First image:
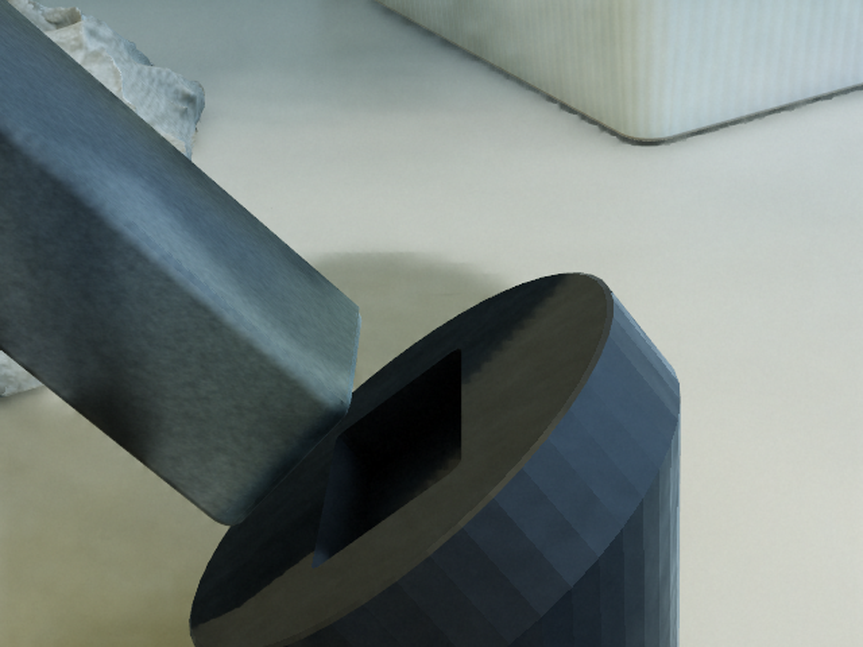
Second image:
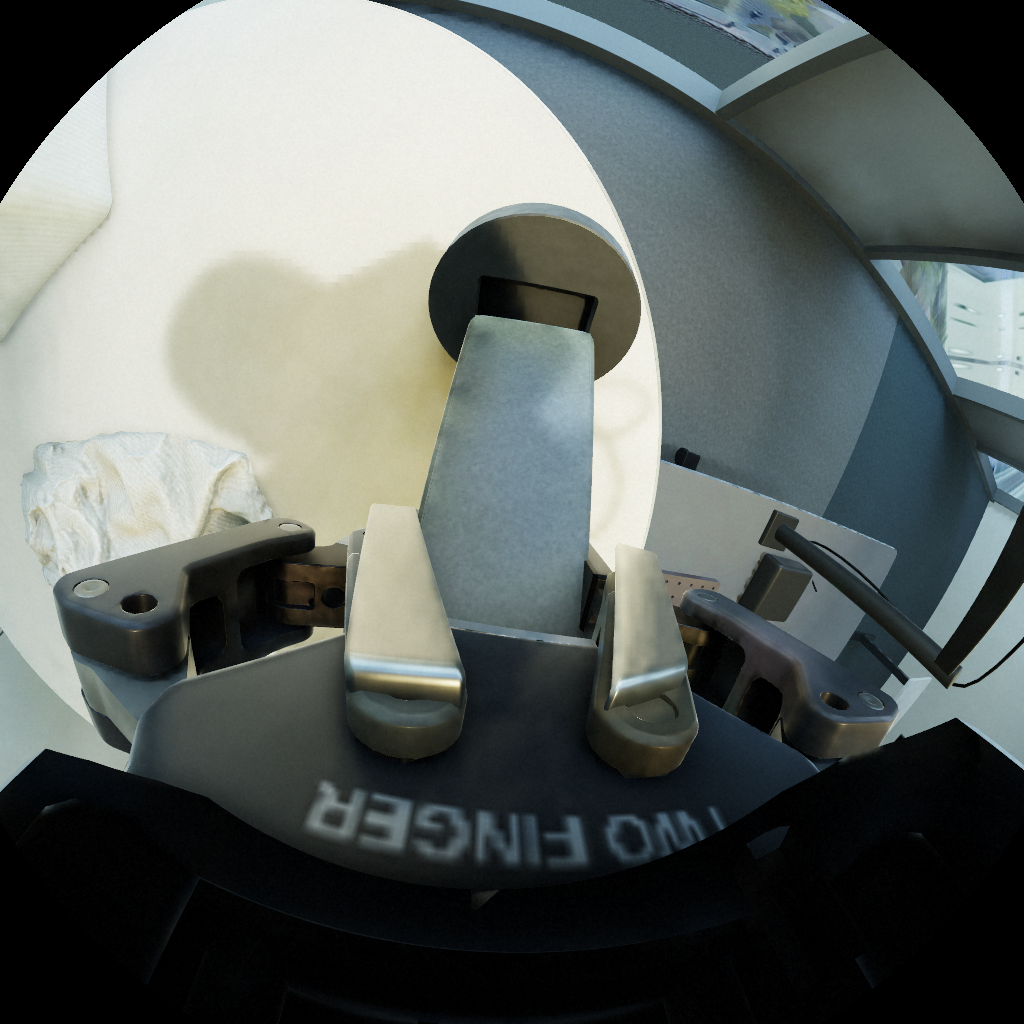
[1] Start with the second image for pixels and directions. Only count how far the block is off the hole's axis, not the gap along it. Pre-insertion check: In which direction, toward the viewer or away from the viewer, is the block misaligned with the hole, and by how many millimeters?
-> Away from the viewer, 7.8 mm
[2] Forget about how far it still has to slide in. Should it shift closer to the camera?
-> Yes
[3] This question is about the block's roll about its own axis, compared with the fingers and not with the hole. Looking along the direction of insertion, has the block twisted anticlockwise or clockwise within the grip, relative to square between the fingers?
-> anticlockwise
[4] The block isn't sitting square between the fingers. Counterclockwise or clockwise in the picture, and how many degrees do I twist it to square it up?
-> Clockwise, 2.8°
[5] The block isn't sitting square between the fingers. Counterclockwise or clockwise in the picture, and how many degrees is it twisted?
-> Counterclockwise, 2.8°
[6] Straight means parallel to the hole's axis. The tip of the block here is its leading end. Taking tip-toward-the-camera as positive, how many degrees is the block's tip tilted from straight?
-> 8.4 degrees
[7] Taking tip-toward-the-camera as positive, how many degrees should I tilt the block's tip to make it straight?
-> -8.4 degrees
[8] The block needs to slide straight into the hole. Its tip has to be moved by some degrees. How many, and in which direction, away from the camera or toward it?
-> 8.4 degrees, away from the camera.
